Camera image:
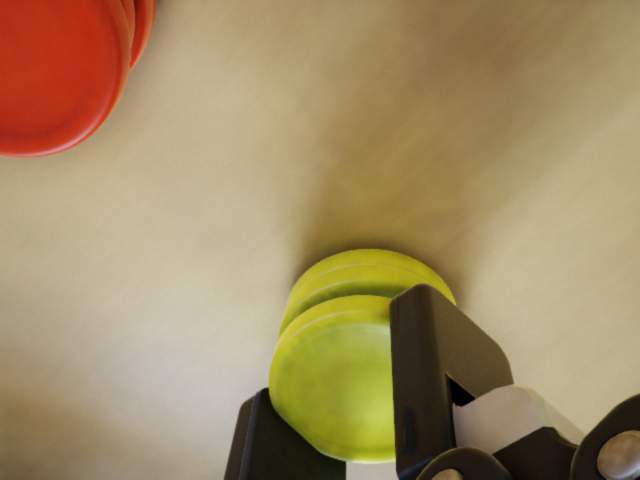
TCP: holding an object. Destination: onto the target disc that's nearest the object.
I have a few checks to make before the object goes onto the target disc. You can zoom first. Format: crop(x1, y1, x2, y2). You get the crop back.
crop(200, 170, 510, 480)
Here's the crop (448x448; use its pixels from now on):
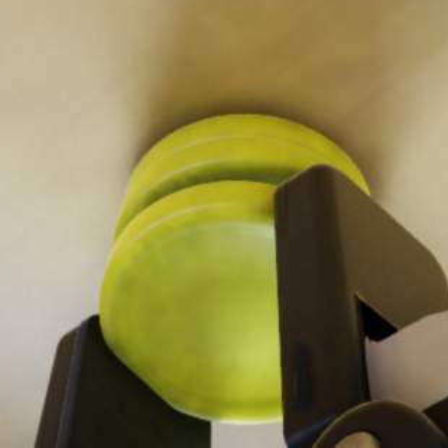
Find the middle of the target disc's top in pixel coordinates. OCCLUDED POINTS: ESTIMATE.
(243, 269)
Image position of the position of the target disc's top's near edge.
(248, 160)
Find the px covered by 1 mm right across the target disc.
8.4
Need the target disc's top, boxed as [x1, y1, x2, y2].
[112, 161, 378, 362]
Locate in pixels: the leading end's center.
(239, 292)
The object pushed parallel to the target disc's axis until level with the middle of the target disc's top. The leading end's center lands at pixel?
(240, 270)
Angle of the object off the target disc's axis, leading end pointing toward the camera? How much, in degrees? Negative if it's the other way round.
-5
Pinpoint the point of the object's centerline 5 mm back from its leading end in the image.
(238, 320)
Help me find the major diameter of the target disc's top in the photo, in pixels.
267 px
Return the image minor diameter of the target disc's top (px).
200 px
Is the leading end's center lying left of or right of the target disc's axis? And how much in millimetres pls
Left, 0.3 mm
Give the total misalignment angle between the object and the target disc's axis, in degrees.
5°
